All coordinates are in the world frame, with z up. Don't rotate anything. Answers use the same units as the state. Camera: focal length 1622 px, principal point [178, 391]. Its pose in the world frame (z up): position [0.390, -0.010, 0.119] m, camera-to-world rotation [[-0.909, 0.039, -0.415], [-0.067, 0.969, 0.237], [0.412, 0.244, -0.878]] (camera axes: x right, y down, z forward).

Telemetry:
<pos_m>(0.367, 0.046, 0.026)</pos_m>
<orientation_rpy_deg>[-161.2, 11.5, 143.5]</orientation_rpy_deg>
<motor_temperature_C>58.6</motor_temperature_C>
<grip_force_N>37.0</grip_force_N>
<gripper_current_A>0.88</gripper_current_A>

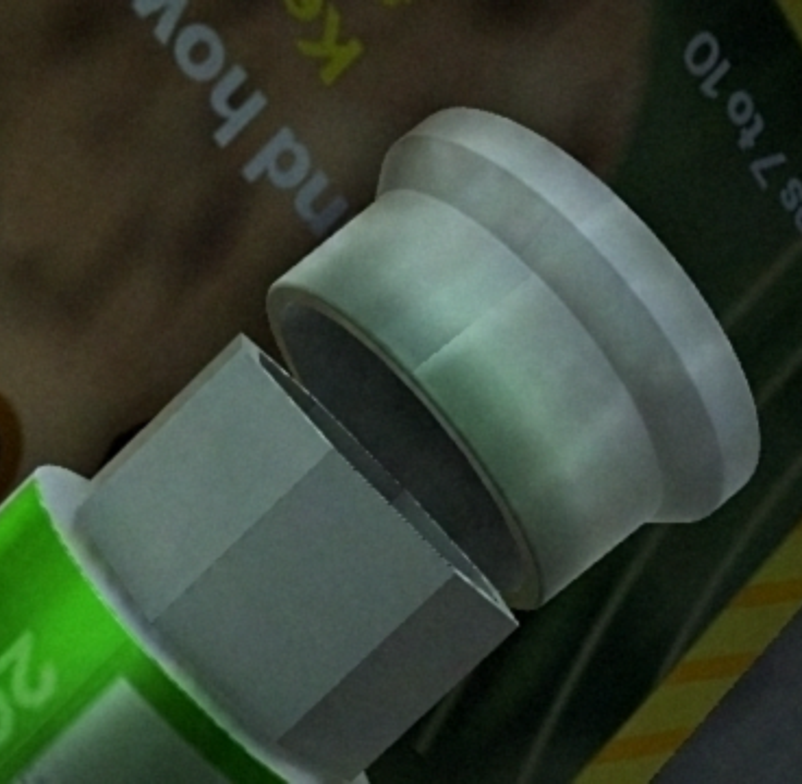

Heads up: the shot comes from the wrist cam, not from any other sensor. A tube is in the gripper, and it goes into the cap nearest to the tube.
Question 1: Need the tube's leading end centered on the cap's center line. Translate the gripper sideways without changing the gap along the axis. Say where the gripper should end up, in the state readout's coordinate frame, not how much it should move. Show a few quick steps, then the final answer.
Now at (0.367, 0.046, 0.026)
Move by (-0.006, 0.007, -0.014)
x: 0.367 - 0.006 = 0.361
y: 0.046 + 0.007 = 0.053
z: 0.026 - 0.014 = 0.012
=> (0.361, 0.053, 0.012)
